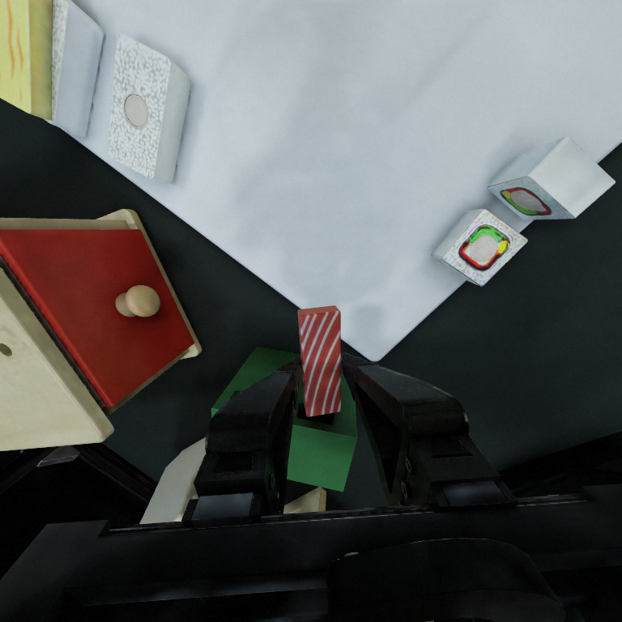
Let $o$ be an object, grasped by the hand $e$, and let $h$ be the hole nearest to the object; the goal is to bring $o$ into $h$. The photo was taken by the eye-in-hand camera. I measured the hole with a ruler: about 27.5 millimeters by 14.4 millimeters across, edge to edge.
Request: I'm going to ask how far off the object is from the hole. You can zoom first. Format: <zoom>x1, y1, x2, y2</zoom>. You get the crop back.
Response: <zoom>200, 260, 370, 430</zoom>
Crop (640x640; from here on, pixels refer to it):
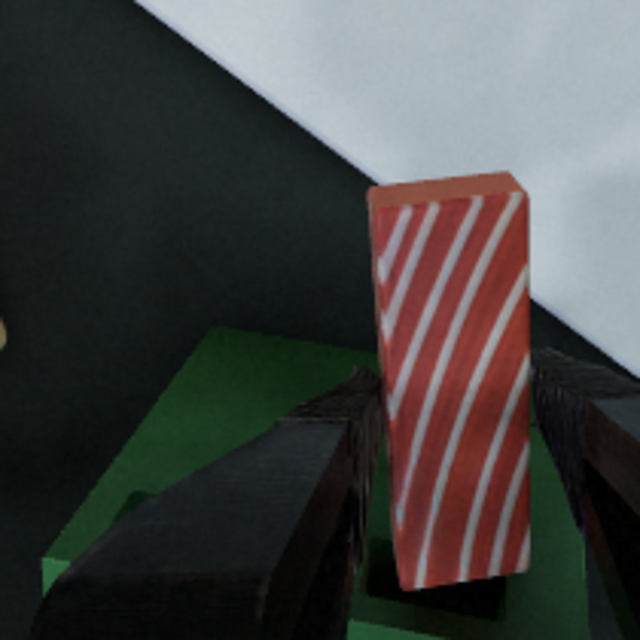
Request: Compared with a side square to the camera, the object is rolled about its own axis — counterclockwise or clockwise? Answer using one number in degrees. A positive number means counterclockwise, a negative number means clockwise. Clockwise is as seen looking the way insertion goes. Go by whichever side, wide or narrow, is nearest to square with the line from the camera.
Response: 10
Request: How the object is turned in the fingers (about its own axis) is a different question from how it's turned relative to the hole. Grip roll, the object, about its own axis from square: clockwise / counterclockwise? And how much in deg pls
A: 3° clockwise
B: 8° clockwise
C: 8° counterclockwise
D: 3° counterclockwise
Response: C
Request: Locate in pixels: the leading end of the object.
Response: (460, 561)
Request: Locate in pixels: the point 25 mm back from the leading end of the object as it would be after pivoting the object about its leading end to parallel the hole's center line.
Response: (479, 453)
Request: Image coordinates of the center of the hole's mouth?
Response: (434, 577)
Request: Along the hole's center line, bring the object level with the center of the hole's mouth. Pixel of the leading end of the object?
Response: (457, 580)
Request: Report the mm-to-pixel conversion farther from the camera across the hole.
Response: 4.1
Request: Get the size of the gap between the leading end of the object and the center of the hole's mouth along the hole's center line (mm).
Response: 4.9
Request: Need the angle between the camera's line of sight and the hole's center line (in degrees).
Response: 44
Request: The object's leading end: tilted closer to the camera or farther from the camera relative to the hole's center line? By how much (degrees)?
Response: 0°
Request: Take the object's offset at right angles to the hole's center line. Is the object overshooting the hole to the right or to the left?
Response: right
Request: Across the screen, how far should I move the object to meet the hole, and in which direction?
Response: 4.3 mm to the left
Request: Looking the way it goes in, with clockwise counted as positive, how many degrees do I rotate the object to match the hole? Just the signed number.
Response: +17
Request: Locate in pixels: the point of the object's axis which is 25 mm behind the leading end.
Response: (455, 450)
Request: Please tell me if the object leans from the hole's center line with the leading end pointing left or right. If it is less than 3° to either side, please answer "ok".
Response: right
